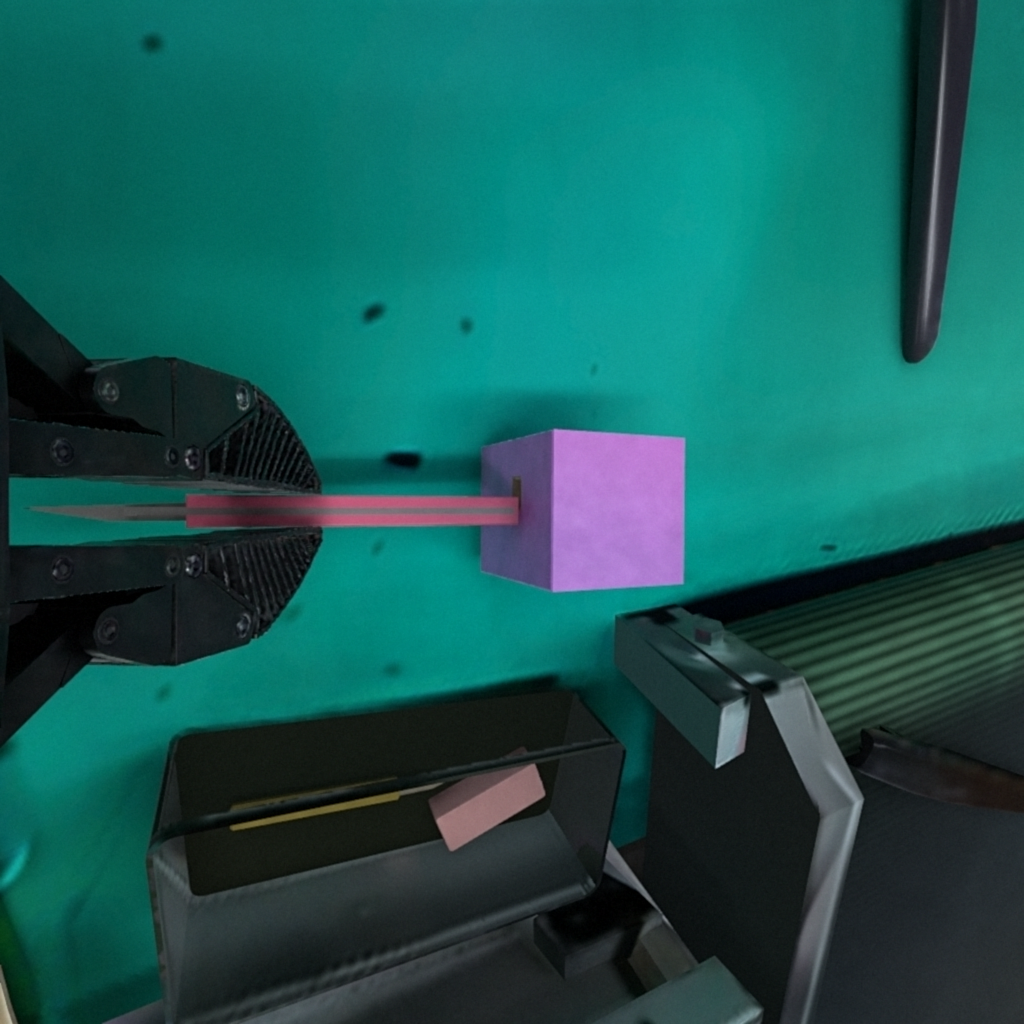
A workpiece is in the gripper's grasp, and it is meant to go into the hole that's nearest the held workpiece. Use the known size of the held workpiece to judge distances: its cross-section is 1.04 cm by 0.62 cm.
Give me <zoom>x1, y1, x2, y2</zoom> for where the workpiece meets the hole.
<zoom>430, 470, 540, 580</zoom>
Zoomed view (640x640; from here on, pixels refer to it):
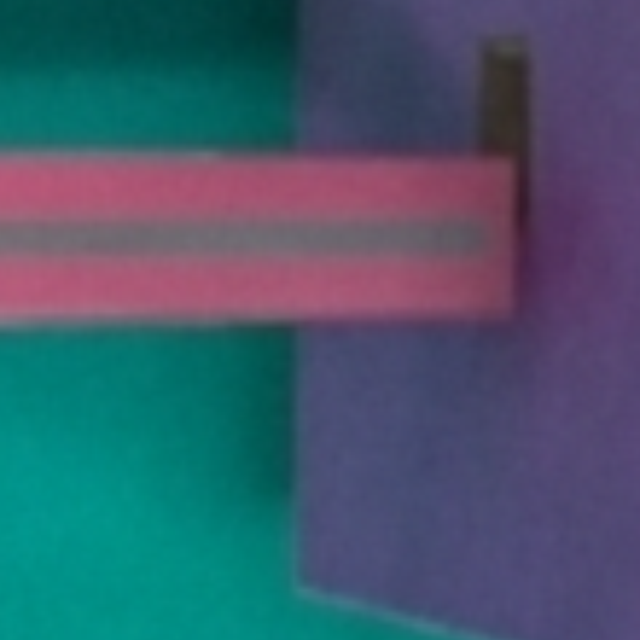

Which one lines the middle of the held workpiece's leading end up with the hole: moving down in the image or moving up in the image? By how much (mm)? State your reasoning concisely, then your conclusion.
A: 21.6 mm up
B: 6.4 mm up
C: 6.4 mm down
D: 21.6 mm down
Leading end at x=501, y=236, hole at x=505, y=139
Gap along the axis ≈ 1.3 mm
Pushed straight in, it lands at x=519, y=236
Its miss has a component of 97.2 px down in the image
Scale that way ≈ 15.26 px/mm
Offset = 97.2 / 15.26 = 6.4 mm
=> B

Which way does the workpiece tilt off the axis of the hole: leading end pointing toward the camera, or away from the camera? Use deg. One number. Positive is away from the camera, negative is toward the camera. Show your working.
If it were straight, the workpiece would be seen about 65° from end-on
It's seen about 68° from end-on
Its back end leans 68 - 65 = 3° away from the camera, so its leading end points toward the camera
=> -3

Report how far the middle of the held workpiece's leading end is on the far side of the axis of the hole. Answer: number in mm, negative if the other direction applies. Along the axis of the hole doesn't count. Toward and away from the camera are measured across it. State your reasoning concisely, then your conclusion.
Leading end at x=501, y=236, hole at x=505, y=139
Gap along the axis ≈ 1.3 mm
Pushed straight in, it lands at x=519, y=236
Its miss has a component of 15.7 px toward the camera
Scale that way ≈ 6.46 px/mm
Offset = 15.7 / 6.46 = 2.4 mm
=> -2.4
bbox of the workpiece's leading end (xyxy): [484, 156, 519, 318]
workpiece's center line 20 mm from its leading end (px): x=206, y=237
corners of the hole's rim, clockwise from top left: x=482, y=53, x=529, y=48, x=528, y=227, x=481, y=227
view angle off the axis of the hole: 65 degrees
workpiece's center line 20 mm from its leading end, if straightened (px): x=212, y=235
